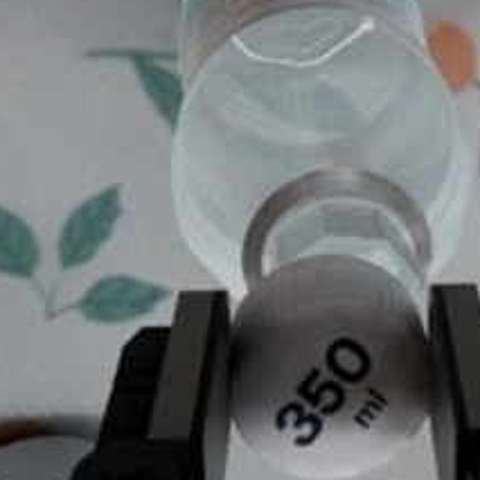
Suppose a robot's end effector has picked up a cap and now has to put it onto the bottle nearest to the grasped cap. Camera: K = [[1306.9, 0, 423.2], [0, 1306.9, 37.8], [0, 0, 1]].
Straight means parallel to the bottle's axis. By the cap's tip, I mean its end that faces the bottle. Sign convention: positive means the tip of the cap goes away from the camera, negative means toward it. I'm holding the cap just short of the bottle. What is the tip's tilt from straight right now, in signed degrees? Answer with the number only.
3
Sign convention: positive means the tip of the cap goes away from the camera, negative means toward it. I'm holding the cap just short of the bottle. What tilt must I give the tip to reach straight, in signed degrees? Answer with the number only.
-3
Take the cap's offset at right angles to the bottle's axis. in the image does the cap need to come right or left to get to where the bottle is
right
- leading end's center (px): x=326, y=341
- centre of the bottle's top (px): x=345, y=301
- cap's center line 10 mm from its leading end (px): x=330, y=377
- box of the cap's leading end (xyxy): [227, 253, 422, 427]
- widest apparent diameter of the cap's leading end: 196 px
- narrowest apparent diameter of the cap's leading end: 172 px
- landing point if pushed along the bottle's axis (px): x=321, y=306
